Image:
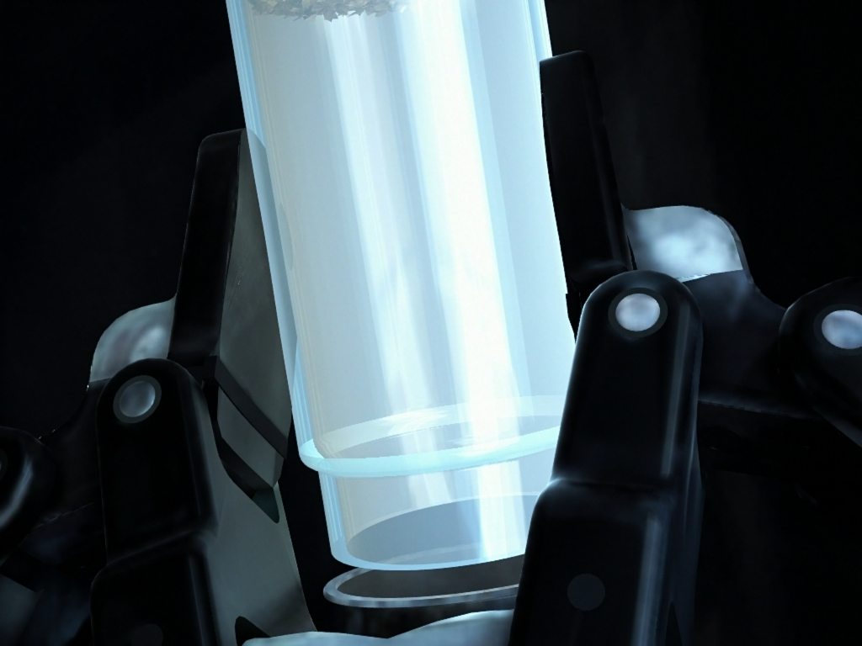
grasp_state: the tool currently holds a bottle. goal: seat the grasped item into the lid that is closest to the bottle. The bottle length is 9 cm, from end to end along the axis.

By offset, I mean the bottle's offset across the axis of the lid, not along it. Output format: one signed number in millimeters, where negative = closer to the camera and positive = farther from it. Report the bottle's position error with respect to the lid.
-7.2

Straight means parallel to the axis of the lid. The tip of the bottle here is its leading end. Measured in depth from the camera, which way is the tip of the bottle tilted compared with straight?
Away from the camera
